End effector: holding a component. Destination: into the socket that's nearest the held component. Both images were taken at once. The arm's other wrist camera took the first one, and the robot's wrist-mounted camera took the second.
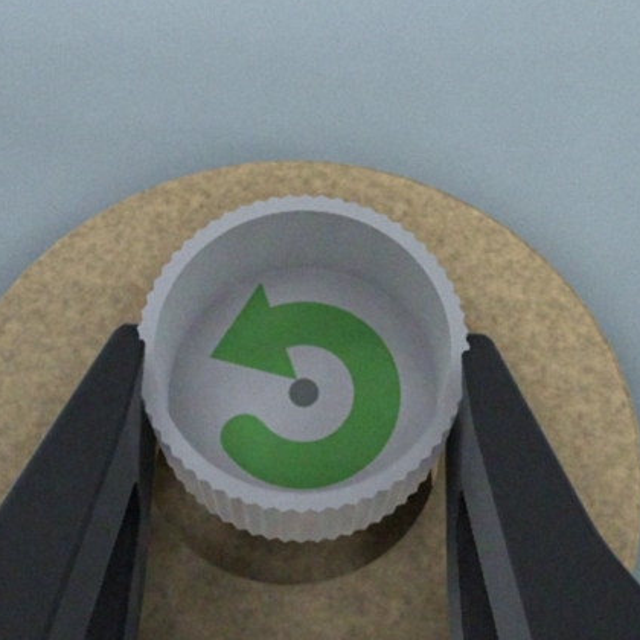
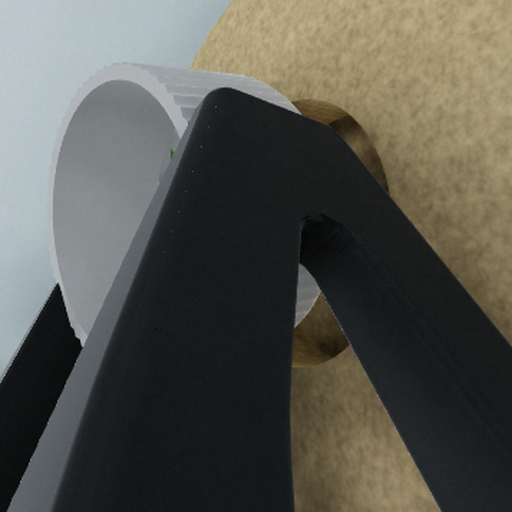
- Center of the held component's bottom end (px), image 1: (303, 397)
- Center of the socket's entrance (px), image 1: (292, 441)
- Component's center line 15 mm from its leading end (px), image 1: (303, 352)
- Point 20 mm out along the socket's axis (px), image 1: (291, 353)
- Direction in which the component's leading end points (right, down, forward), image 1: [-0.05, 0.42, 0.91]
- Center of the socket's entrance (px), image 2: (290, 227)
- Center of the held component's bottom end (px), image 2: (238, 208)
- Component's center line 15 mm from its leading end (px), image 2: (129, 216)
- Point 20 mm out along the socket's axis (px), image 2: (147, 212)
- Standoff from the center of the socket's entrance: 8 mm
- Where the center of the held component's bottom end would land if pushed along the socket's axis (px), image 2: (292, 214)
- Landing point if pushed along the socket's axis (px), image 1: (303, 431)

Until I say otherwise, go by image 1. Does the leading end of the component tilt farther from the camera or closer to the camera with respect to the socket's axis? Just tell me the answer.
Farther

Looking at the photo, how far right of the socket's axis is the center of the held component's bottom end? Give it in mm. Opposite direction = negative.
+1

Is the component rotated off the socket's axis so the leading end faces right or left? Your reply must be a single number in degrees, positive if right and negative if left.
0

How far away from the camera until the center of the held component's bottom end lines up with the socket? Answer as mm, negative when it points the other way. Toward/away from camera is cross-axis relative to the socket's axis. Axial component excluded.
-1

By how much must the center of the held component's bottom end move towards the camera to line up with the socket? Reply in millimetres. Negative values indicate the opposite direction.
+1
